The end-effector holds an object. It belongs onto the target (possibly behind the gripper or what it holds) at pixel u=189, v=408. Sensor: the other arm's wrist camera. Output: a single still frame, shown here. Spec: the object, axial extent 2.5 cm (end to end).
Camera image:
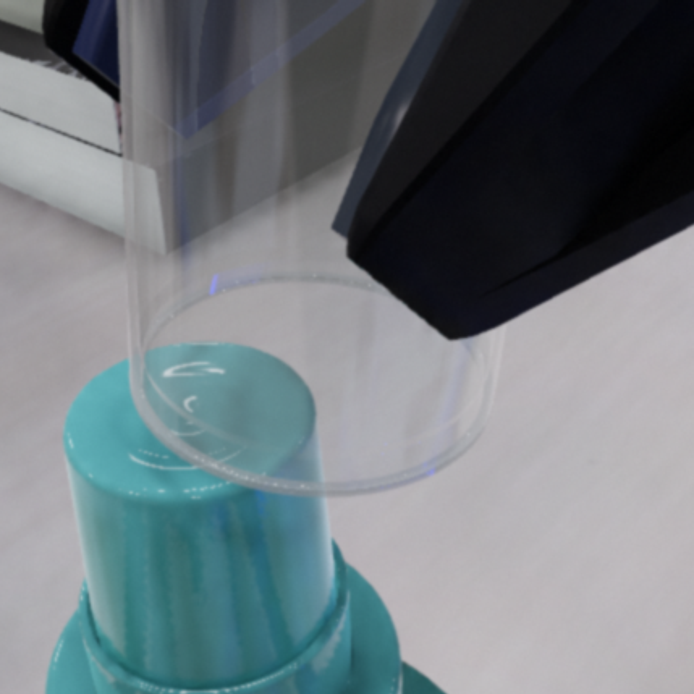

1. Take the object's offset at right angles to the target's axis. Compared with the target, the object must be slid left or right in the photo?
Left
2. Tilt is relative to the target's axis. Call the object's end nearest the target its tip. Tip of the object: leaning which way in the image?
Left
